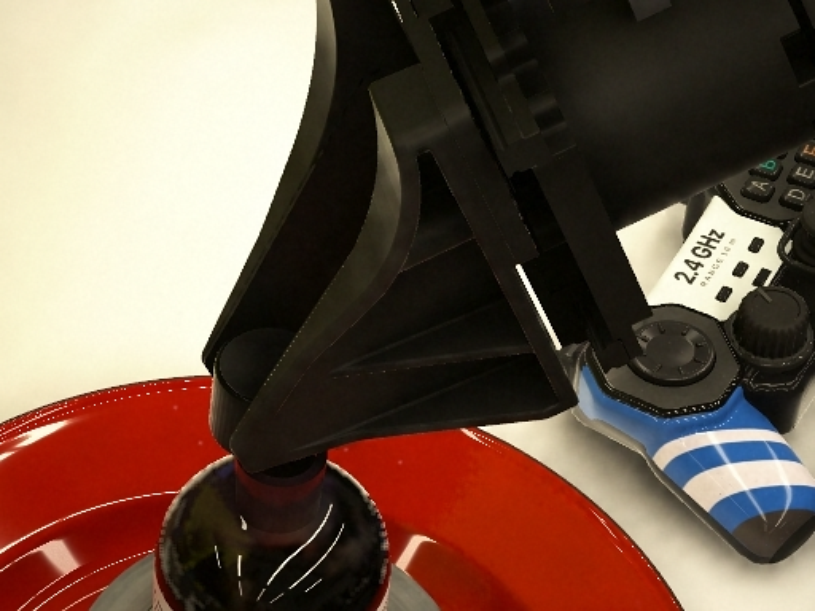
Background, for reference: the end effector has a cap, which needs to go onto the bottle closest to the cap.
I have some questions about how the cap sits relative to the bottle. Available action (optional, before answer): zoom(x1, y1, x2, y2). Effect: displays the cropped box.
zoom(150, 300, 380, 530)
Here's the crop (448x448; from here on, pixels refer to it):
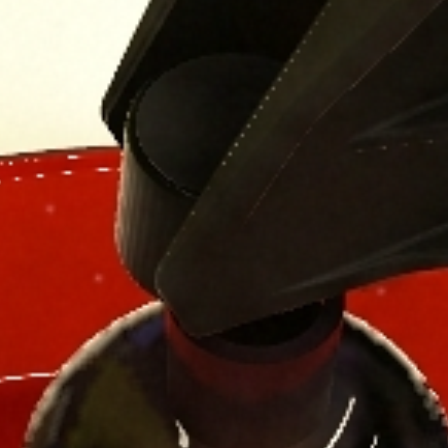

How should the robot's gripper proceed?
Shift the cap 0.0044 m right and 0.0059 m closer to the camera. Then guide it straight on.

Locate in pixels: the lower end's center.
[223, 239]

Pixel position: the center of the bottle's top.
[256, 295]

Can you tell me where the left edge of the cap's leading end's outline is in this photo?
[113, 232]

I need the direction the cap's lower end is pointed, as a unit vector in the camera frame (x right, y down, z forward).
[-0.09, 0.71, 0.70]

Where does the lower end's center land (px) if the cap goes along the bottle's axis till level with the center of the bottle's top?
[222, 257]
